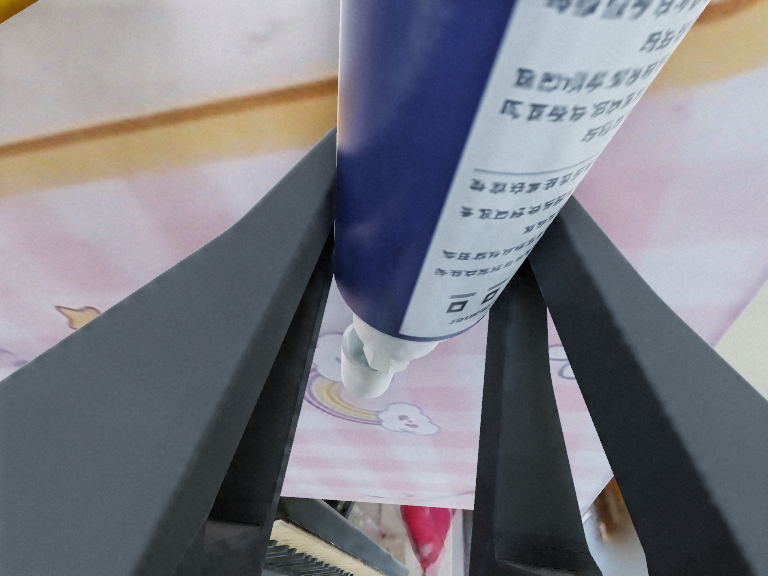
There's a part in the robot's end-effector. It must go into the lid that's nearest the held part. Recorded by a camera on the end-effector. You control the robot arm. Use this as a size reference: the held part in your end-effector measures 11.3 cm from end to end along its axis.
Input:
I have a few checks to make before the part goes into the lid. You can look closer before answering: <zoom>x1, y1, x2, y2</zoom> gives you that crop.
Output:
<zoom>230, 190, 520, 480</zoom>
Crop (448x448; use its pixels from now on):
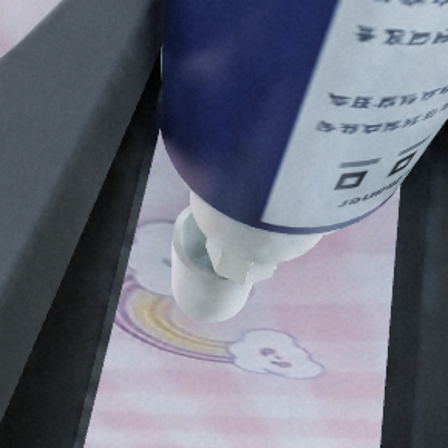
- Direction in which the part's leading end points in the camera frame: [-0.12, 0.51, 0.85]
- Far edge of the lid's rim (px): (227, 204)
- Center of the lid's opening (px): (220, 237)
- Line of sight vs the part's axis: 23.3°
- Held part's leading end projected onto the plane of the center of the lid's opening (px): (240, 265)
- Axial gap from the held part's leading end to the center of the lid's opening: 6.5 mm
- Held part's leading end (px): (244, 248)
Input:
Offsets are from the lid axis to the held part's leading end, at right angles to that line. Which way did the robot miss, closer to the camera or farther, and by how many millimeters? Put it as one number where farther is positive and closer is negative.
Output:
-5.1 mm
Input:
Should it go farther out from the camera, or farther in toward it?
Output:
Farther out from the camera, 5.1 mm.
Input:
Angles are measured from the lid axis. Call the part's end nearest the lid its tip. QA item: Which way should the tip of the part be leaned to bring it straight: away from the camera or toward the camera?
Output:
The tip should be leaned 6.6° toward the camera.
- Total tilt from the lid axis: 6.7°
